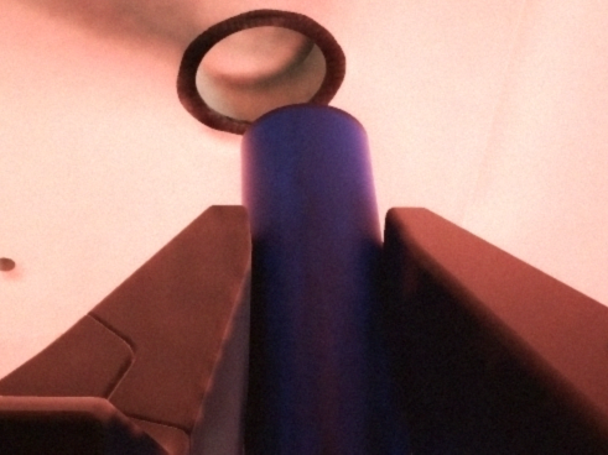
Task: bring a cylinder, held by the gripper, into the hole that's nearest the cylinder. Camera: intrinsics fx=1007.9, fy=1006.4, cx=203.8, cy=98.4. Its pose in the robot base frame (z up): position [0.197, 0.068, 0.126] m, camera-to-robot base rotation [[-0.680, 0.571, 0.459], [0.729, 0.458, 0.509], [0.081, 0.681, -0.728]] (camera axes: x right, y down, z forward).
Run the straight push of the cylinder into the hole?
Not yet. Swing the cylinder's back end 5.7° right, pivoting on its leading end. Shift the cylinder 3.6 mm left and 2.2 mm toward the camera. Then push it straight in.

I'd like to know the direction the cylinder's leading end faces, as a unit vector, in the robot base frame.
[-0.09, 0.05, -0.99]

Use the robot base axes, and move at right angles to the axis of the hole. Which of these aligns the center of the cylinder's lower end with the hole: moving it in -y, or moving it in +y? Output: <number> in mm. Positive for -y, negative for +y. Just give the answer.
+3.9

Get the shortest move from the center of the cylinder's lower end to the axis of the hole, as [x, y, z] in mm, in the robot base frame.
[1.7, -3.9, 0.0]
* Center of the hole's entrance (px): (261, 77)
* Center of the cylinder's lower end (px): (304, 144)
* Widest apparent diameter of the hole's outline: 132 px
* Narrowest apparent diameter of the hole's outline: 96 px
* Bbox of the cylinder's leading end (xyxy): [240, 100, 368, 185]
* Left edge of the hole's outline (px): (196, 90)
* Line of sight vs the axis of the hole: 42.6°
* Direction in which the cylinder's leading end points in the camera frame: [0.02, -0.71, 0.71]
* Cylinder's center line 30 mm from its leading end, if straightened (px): (349, 355)
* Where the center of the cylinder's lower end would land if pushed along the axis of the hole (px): (291, 84)
